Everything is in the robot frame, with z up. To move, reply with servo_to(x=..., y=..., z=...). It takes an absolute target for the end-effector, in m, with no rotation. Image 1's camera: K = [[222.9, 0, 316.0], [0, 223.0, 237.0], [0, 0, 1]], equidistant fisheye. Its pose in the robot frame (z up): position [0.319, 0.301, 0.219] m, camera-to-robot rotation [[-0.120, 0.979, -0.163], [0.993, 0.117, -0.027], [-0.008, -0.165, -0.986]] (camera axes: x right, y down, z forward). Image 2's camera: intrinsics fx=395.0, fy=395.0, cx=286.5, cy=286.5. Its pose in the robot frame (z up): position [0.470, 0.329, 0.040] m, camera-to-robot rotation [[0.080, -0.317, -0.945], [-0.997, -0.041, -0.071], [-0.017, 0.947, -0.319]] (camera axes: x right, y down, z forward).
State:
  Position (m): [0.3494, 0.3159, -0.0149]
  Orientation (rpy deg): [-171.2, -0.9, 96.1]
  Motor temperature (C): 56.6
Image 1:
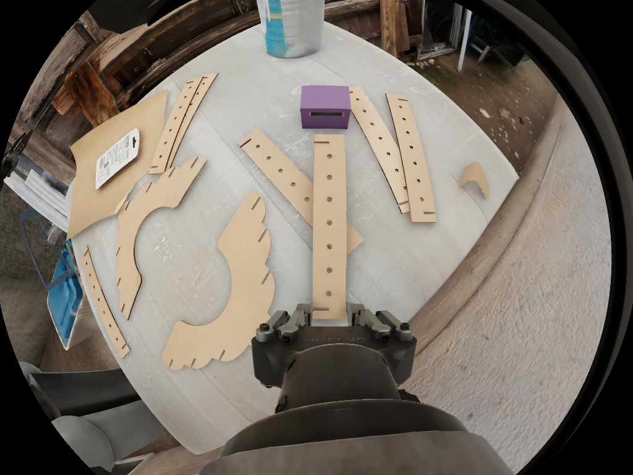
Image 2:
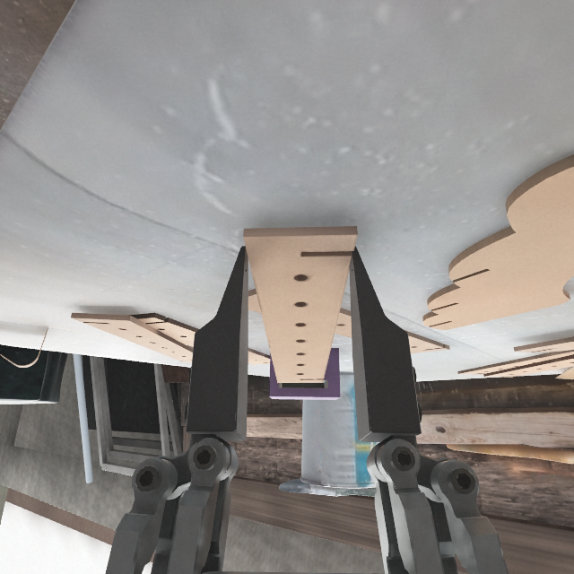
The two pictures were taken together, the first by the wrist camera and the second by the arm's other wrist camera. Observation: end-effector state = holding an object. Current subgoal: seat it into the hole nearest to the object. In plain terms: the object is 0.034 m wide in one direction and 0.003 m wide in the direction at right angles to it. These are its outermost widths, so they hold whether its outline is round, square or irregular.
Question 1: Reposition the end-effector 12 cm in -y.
servo_to(x=0.3494, y=0.1959, z=-0.0149)
